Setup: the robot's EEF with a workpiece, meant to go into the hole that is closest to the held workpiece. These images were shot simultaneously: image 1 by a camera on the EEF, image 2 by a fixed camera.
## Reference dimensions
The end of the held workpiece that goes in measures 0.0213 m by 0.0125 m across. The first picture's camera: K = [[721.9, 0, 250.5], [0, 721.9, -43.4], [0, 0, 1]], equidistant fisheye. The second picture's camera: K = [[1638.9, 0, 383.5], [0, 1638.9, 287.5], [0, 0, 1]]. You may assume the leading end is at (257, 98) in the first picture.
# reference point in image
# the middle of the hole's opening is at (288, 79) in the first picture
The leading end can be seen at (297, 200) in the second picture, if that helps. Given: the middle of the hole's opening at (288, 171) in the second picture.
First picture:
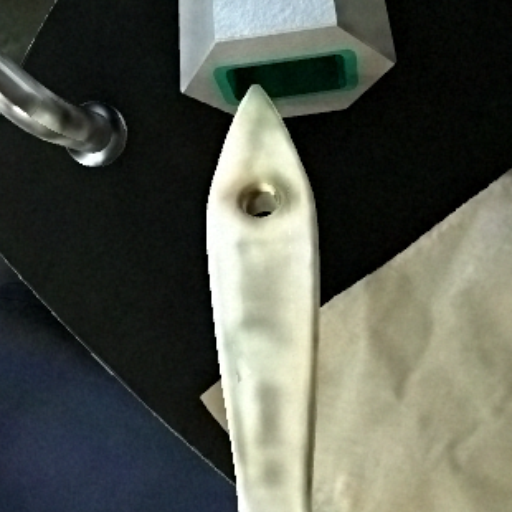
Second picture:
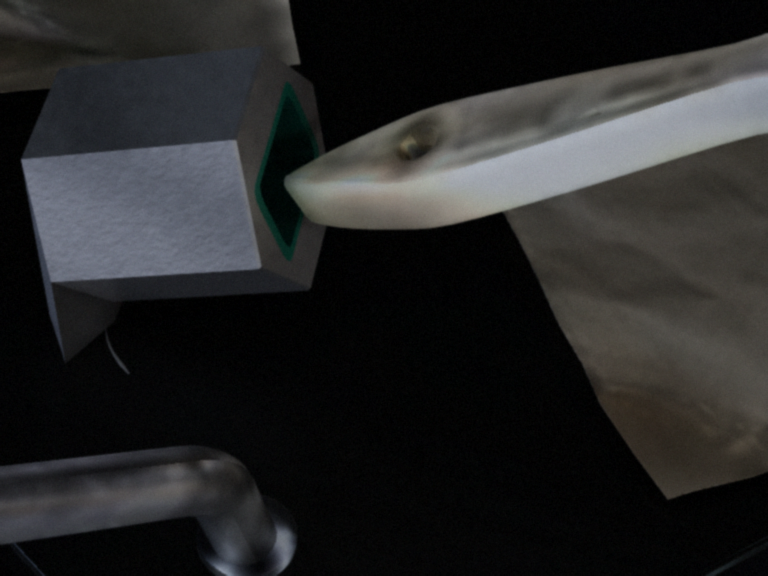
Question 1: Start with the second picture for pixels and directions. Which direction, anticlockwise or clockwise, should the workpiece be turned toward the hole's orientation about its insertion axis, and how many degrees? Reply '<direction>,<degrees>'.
anticlockwise,3
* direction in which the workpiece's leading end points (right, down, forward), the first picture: [-0.04, -0.66, 0.75]
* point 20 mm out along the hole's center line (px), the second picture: (386, 162)
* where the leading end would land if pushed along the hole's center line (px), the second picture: (282, 201)
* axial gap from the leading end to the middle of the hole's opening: 3 mm
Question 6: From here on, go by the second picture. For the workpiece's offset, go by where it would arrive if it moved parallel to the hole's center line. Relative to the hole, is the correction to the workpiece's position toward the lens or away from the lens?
Away from the lens
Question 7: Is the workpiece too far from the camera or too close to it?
Too close to the camera, by 5 mm.
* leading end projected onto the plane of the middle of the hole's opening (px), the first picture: (256, 85)
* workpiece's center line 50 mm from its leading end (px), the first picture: (268, 309)
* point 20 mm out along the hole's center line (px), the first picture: (296, 163)
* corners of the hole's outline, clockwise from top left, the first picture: (222, 69), (344, 53), (347, 87), (237, 102)
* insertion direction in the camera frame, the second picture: [-0.94, 0.05, 0.33]
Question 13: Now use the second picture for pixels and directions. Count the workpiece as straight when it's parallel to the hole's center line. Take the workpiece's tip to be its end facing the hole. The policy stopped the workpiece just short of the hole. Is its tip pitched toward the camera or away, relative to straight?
Its tip is pitched away from the camera.
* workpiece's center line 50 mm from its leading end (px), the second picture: (536, 140)
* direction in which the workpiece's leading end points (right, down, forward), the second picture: [-0.86, 0.19, 0.47]
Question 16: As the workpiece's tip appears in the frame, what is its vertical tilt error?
Tip tilted down
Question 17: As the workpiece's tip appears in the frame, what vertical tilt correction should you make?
Tip tilted up
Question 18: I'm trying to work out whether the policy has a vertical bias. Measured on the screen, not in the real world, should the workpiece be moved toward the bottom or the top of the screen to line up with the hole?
Top
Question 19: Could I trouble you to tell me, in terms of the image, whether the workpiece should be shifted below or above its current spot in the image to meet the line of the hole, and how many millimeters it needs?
Above, 6 mm
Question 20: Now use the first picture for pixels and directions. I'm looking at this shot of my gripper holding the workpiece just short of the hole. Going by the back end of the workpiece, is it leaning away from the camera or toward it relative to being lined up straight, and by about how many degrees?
Toward the camera, 12°
